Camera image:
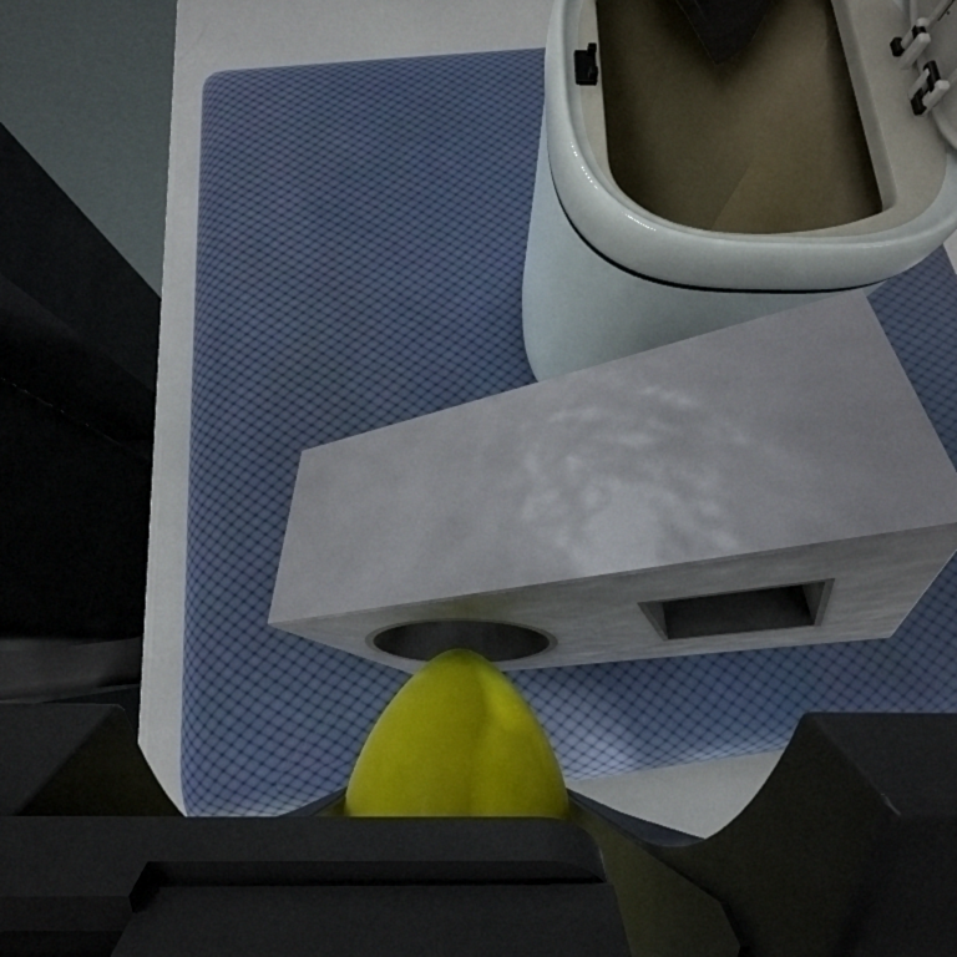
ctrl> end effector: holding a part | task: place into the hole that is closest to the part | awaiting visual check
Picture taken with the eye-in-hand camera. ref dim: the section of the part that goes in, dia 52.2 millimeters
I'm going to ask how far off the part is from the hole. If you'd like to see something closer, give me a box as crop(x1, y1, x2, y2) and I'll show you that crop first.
crop(320, 520, 690, 890)
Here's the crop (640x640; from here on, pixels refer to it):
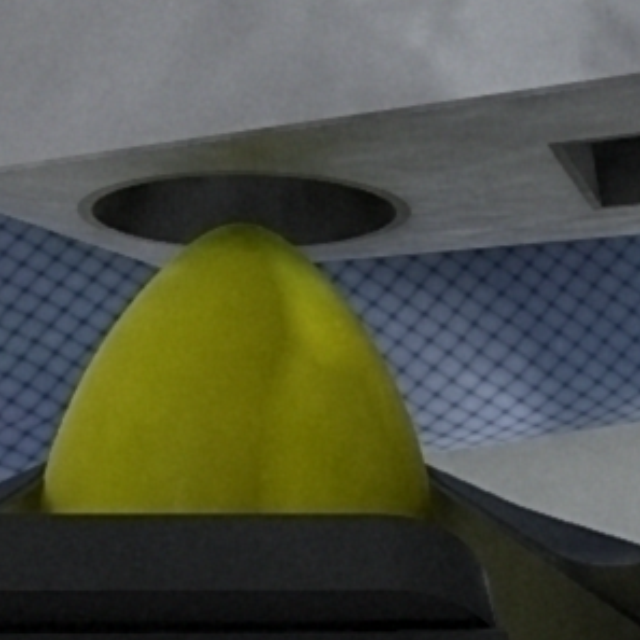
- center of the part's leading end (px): (241, 228)
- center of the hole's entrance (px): (244, 216)
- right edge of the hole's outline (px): (395, 218)
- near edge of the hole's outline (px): (245, 174)
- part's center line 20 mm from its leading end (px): (238, 353)
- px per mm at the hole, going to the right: 5.7

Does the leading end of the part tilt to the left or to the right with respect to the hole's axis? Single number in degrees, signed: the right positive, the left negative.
0

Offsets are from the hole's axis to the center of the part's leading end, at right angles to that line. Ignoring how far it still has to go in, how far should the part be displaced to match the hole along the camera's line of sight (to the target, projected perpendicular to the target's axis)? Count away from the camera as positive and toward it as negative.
+3.6 mm

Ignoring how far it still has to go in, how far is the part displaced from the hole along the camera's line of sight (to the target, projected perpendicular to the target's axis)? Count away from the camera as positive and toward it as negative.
-3.6 mm

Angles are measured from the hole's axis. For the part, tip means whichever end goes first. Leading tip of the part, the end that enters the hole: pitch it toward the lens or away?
Toward the lens
